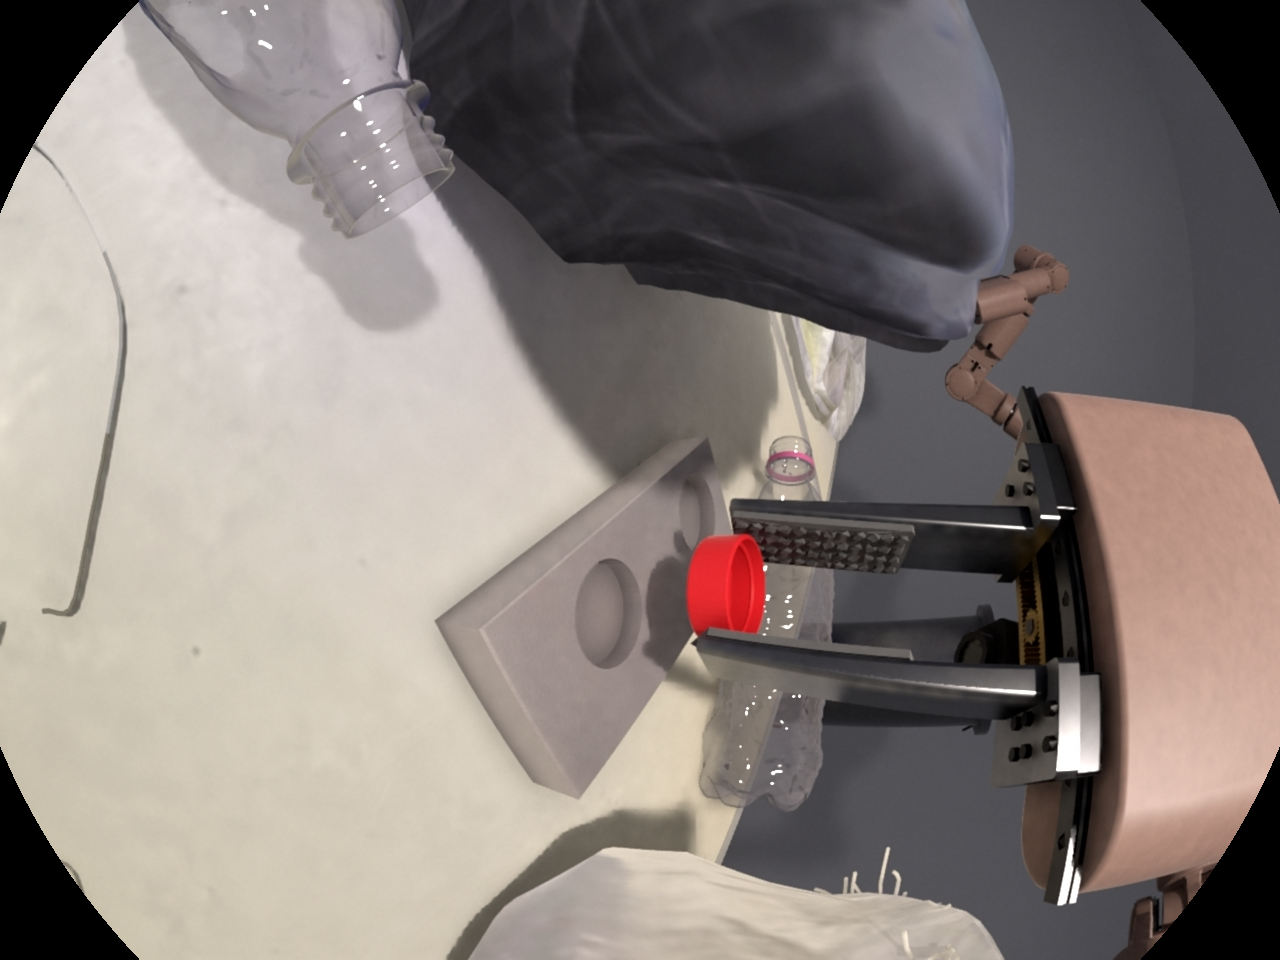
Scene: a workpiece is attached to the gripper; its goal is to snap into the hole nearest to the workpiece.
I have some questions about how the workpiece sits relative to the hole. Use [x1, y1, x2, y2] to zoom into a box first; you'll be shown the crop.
[540, 470, 810, 740]
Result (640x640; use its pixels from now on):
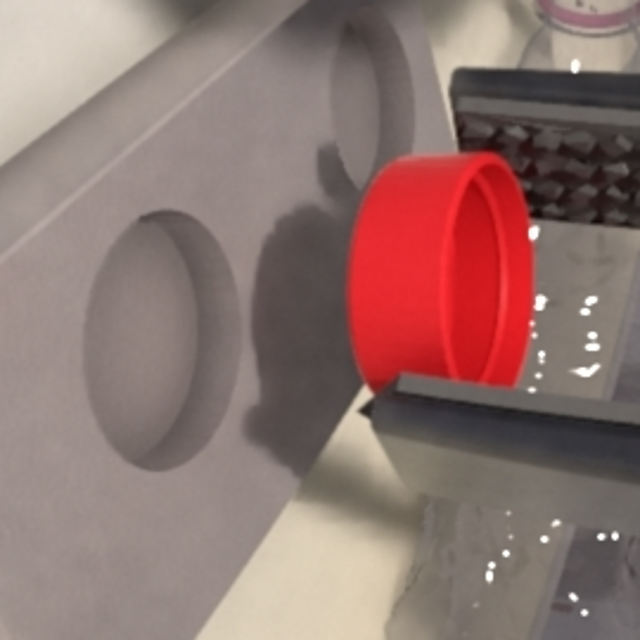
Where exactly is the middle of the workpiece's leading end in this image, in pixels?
x=402, y=284
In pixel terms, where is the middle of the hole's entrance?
x=169, y=341
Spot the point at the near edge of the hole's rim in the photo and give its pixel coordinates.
x=82, y=339
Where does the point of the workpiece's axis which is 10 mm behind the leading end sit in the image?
x=481, y=285
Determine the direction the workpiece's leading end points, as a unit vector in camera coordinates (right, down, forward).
[-0.84, 0.09, 0.54]
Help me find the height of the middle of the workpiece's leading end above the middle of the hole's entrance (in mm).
23.3
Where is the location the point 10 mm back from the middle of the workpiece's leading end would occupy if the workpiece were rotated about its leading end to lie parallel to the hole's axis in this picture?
x=481, y=283
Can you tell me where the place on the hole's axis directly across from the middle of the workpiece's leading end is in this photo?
x=346, y=350
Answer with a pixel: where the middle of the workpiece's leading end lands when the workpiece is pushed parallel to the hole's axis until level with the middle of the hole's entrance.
x=236, y=283
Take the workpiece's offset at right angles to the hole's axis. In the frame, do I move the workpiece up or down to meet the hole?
down
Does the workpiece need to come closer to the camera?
Yes.
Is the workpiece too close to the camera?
No.
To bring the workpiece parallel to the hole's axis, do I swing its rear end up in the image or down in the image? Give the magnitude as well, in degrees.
0.9° up
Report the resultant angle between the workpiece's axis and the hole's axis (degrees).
0.9
